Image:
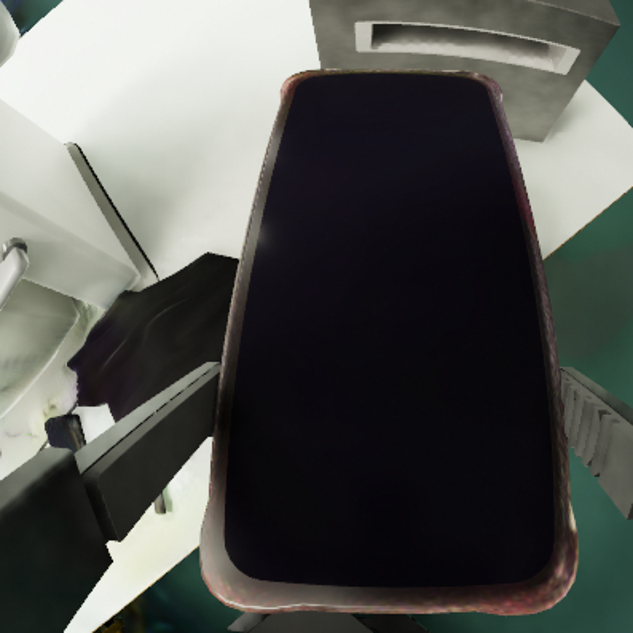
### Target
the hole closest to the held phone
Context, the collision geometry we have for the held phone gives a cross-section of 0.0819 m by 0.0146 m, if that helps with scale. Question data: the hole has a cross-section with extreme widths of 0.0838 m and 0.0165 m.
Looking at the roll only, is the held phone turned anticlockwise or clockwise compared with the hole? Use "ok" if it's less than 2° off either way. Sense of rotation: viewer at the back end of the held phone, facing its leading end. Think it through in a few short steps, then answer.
Across its leading end, its midline runs from [301, 83] to [480, 85]
Matched to the hole, that would run from [301, 82] to [480, 86]
So it's rolled about 1° anticlockwise
Answer: ok
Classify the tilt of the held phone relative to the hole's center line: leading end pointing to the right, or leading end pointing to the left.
Left
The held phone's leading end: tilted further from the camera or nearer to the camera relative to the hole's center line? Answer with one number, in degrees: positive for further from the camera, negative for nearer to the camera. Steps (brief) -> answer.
If it were straight, the held phone would be seen about 47° from end-on
It's seen about 30° from end-on
Its back end leans 47 - 30 = 17° nearer to the camera, so its leading end points further from the camera
Answer: 17
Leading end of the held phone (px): [391, 80]
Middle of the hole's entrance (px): [469, 43]
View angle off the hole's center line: 42°
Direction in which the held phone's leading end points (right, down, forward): [0.01, -0.96, 0.27]
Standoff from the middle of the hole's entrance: 24.9 mm
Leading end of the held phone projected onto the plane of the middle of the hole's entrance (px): [391, 42]
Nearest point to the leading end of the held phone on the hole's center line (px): [474, 81]
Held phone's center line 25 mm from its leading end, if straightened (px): [390, 125]
